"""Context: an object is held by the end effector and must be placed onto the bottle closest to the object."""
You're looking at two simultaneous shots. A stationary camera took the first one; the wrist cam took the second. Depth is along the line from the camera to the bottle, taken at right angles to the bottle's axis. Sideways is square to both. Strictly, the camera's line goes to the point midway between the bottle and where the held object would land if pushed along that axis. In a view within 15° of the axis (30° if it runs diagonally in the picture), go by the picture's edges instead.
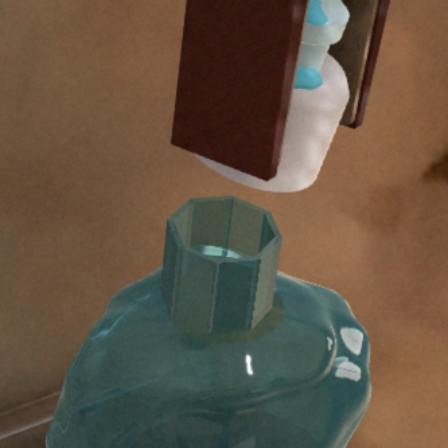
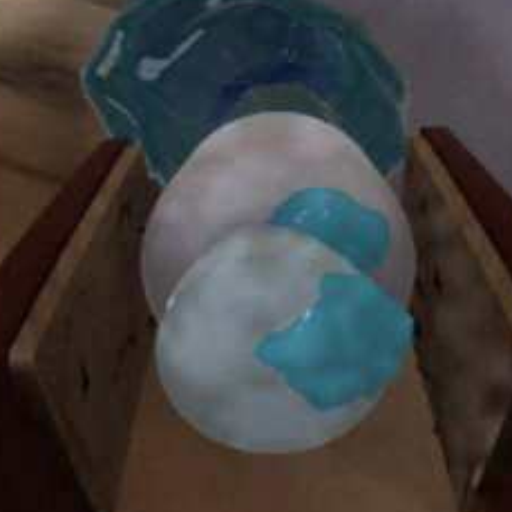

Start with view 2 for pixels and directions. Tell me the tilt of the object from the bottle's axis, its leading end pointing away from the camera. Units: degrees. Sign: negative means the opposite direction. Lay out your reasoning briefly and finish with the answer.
Leading end at (278, 220)
30 mm back along its center line: (278, 314)
If it were straight, that would be at (332, 350)
The difference has a component of 50.9 px closer to the camera
At about 8.13 px/mm, that's 50.9 / 8.13 = 6.3 mm
Its back end leans asin(6.3 / 30) = 12° that way, so its leading end points farther from the camera
=> 12
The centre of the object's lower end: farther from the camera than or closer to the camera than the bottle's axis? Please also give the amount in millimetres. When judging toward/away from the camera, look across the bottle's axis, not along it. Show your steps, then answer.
View 2: leading end at (278, 220), bottle at (298, 174)
View 1: leading end at (250, 149), bottle at (224, 228)
Let g be the gap along the axis, d the offset away from view 2's camera, and s the offset to the right in view 2
s ≈ -6.1 mm
In view 2 it looks 4.1 mm out along the axis: 0.41 g + 0.91 d + 0.07 s = 4.1
In view 1 it looks 17.6 mm out along the axis: 0.8 g + 0.05 d - 0.59 s = 17.6
Solving: g = 17.7 mm, d = -3.0 mm
=> closer, 3.0 mm
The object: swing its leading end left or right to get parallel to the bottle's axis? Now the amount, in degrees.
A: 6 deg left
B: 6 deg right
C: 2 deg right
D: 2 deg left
A
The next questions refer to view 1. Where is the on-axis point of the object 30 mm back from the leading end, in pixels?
(297, 31)
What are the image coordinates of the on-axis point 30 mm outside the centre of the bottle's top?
(238, 114)
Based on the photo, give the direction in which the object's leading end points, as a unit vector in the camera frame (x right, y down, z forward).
[-0.35, 0.77, 0.54]
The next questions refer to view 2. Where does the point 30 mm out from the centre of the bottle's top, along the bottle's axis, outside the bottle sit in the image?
(348, 258)
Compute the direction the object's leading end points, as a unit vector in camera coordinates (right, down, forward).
[-0.02, -0.36, 0.93]
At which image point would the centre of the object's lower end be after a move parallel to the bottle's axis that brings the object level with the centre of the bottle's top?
(260, 176)
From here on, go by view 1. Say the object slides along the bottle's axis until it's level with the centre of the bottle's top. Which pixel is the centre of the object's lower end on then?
(242, 215)
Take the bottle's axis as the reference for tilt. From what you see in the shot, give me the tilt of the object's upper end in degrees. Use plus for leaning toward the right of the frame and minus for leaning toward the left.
12°
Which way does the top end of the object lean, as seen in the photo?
Right
